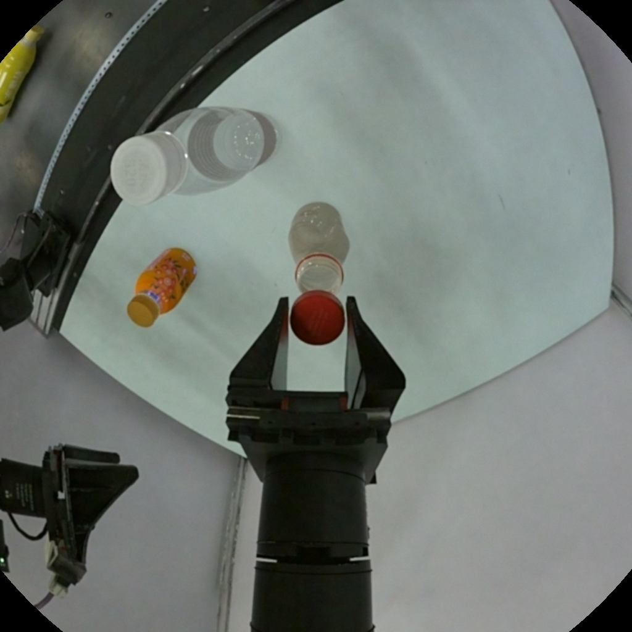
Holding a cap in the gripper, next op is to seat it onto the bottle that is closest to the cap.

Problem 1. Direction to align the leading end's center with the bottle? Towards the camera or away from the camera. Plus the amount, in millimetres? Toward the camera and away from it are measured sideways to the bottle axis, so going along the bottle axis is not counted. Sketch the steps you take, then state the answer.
Leading end at (317, 315), bottle at (319, 284)
Gap along the axis ≈ 26.4 mm
Pushed straight on, it lands at (318, 294)
Its miss has a component of 10.5 px away from the camera
Scale that way ≈ 1.04 px/mm
Offset = 10.5 / 1.04 = 10.1 mm
=> 10.1 mm towards

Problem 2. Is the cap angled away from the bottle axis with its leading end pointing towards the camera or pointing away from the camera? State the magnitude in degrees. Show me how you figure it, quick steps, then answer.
If it were straight, the cap would be seen about 39° from end-on
It's seen about 25° from end-on
Its back end leans 39 - 25 = 14° towards the camera, so its leading end points away from the camera
=> 14° away
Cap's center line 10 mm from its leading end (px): (317, 321)
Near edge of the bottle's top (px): (319, 265)
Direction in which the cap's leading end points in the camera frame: [0.03, -0.43, 0.90]
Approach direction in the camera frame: [0.02, -0.63, 0.78]
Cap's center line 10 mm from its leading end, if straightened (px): (317, 324)
